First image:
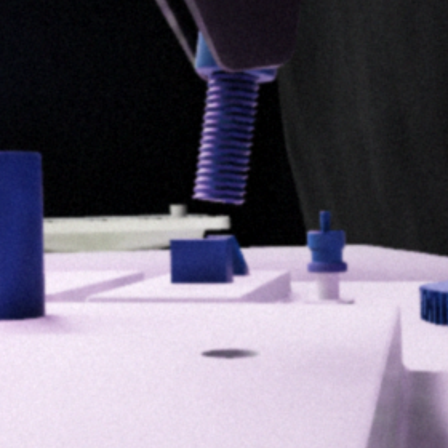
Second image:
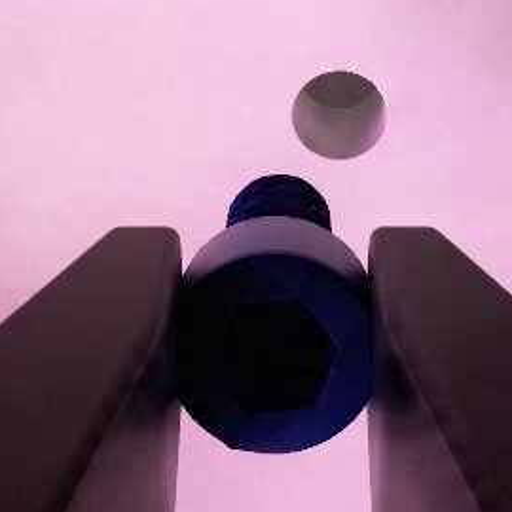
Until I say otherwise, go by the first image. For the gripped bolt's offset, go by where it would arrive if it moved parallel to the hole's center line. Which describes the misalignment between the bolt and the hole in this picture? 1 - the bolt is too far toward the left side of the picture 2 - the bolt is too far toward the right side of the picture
1
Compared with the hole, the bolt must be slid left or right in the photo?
Right
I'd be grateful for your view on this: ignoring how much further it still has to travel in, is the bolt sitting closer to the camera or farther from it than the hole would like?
farther
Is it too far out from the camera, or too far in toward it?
Too far out from the camera, 4.8 mm.
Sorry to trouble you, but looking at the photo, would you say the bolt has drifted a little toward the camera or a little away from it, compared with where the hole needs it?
away
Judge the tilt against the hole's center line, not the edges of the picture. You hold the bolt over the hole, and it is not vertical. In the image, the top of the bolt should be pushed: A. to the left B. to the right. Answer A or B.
A
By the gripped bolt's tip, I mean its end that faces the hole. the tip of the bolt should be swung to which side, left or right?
right
